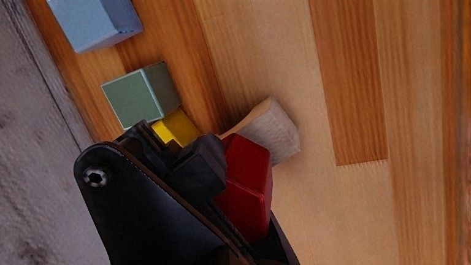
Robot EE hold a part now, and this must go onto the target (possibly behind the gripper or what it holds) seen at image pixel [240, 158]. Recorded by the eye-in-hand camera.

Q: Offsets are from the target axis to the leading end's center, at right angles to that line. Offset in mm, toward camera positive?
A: -2 mm
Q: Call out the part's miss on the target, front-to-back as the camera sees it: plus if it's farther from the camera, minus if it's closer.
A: +2 mm
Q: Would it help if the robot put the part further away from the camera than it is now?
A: No
